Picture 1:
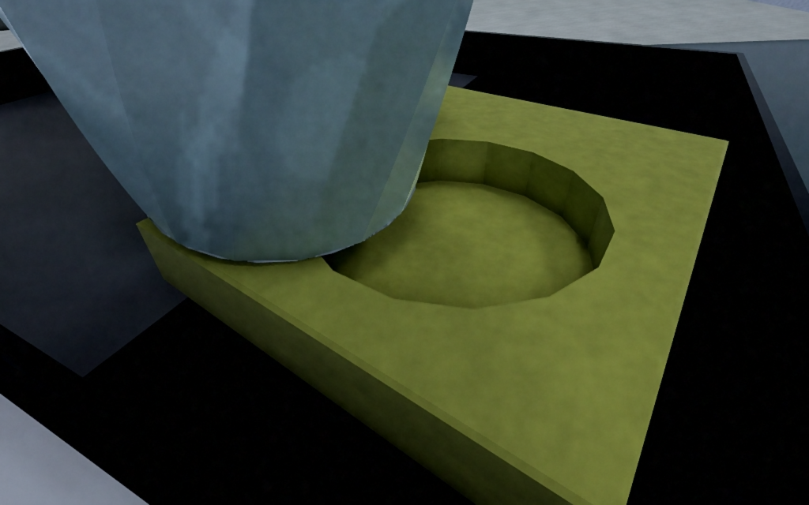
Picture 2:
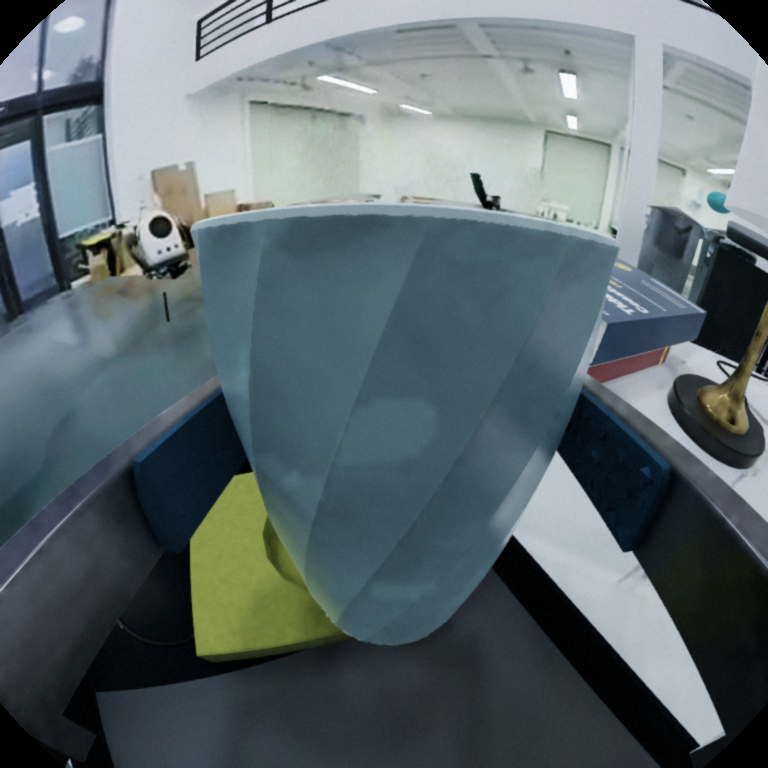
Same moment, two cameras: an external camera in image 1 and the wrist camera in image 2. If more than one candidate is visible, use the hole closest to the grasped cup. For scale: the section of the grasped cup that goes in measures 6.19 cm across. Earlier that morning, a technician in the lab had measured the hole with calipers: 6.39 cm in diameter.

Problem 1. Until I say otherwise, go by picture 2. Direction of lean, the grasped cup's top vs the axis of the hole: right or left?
right
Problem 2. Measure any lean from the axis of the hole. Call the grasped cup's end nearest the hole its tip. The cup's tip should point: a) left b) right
b
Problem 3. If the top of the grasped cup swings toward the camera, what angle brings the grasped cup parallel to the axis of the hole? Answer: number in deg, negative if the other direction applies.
+9
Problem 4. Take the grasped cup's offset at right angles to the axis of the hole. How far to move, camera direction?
30.1 mm away from the camera.
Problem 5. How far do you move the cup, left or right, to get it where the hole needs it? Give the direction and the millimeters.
22.0 mm left
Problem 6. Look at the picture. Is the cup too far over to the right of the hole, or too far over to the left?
right
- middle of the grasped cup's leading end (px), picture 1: [286, 164]
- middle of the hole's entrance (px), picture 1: [452, 199]
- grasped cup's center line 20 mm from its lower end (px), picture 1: [272, 75]
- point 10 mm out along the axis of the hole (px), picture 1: [455, 156]
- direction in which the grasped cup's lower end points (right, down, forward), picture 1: [-0.08, 0.69, 0.72]
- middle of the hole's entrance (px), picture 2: [330, 529]
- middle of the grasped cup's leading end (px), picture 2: [388, 579]
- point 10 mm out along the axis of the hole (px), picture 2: [328, 517]
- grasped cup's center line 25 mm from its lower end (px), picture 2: [390, 544]
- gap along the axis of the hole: 5.1 mm
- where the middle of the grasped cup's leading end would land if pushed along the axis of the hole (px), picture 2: [388, 584]
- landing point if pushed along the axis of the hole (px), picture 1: [290, 185]
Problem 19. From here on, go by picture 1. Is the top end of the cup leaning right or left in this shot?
Right.
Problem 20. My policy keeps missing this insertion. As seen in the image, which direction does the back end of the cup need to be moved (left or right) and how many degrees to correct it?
Left, 4 degrees
